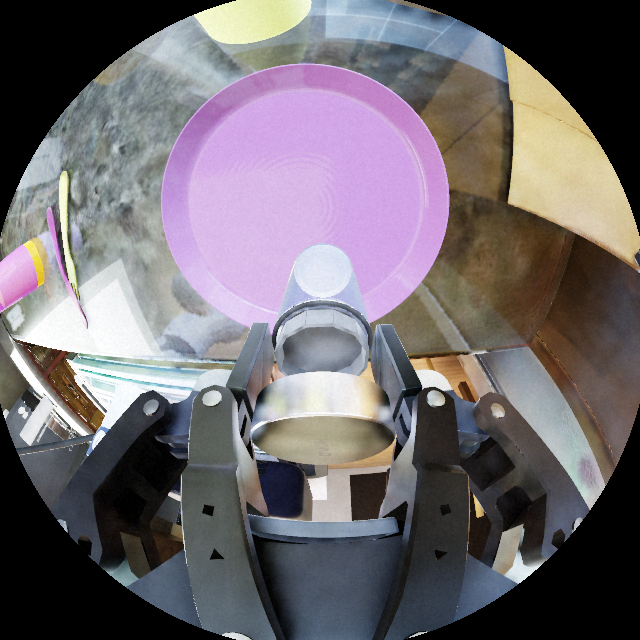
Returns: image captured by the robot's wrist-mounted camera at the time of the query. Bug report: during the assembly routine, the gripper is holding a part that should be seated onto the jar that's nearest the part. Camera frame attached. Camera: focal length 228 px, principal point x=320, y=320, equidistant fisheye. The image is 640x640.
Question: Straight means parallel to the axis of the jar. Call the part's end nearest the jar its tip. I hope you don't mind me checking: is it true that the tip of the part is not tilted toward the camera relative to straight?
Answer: No
